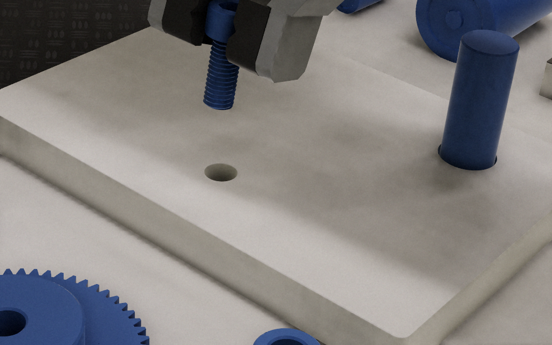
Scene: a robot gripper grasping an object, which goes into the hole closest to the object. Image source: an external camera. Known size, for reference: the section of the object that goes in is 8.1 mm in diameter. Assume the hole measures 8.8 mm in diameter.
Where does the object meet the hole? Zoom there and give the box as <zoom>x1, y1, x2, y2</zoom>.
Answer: <zoom>90, 0, 350, 260</zoom>
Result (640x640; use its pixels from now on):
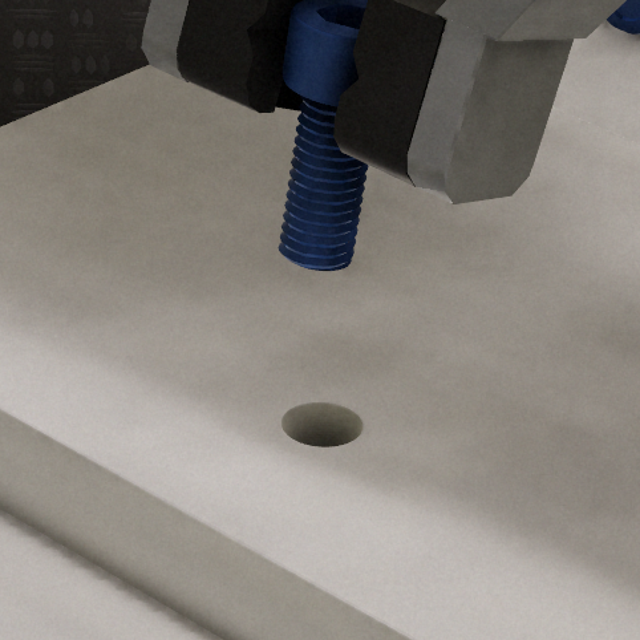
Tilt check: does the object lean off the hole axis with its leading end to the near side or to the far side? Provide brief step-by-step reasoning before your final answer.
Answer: If it were straight, the object would be seen about 60° from end-on
It's seen about 65° from end-on
Its tail end leans 65 - 60 = 5° to the far side, so its leading end points to the near side
=> Near side
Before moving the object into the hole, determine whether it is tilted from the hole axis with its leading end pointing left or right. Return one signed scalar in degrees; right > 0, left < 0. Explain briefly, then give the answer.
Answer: Leading end at [315, 255]
20 mm back along its center line: [342, 85]
If it were straight, that would be at [325, 89]
The difference has a component of 16.7 px right
At about 9.55 px/mm, that's 16.7 / 9.55 = 1.7 mm
Its tail end leans asin(1.7 / 20) = 5° that way, so its leading end points left
=> -5
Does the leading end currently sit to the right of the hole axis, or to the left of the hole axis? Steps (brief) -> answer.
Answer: Leading end at [315, 255], hole at [322, 423]
Gap along the axis ≈ 19.2 mm
Pushed straight in, it lands at [306, 404]
Its miss has a component of 16.9 px left
Scale that way ≈ 8.96 px/mm
Offset = 16.9 / 8.96 = 1.9 mm
=> Left
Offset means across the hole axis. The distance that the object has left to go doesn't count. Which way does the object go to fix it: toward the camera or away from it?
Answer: Toward the camera, 3.7 mm.
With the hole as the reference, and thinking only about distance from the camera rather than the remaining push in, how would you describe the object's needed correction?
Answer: Closer to the camera
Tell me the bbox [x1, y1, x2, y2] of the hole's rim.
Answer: [282, 401, 361, 445]
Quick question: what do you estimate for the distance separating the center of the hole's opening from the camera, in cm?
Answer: 30.8 cm
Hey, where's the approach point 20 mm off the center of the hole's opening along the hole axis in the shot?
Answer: [332, 267]
